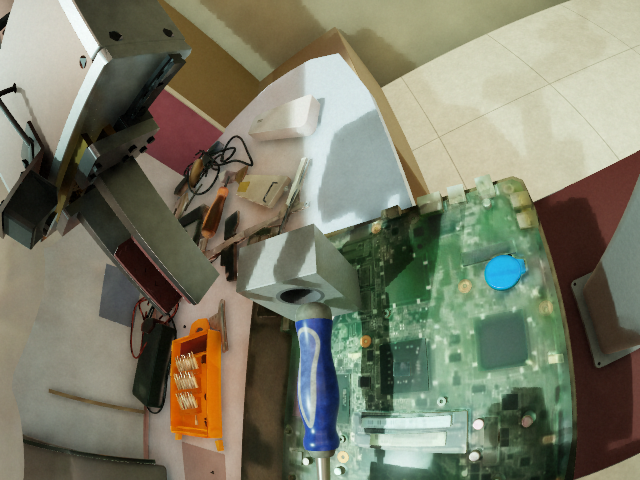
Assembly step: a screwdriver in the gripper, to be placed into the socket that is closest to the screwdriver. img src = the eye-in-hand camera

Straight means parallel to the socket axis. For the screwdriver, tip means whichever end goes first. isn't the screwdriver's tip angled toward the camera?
yes

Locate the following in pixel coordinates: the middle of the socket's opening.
(300, 296)

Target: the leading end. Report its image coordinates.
(313, 303)

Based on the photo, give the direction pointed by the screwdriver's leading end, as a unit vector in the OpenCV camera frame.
[-0.06, -0.88, 0.47]

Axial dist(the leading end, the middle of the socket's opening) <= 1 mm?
No

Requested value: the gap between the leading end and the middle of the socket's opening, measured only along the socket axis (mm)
4.2 mm

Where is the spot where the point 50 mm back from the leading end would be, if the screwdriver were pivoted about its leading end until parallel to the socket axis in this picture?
(317, 384)

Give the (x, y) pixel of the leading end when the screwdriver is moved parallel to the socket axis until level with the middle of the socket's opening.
(312, 297)

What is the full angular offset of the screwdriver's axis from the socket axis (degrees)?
4°
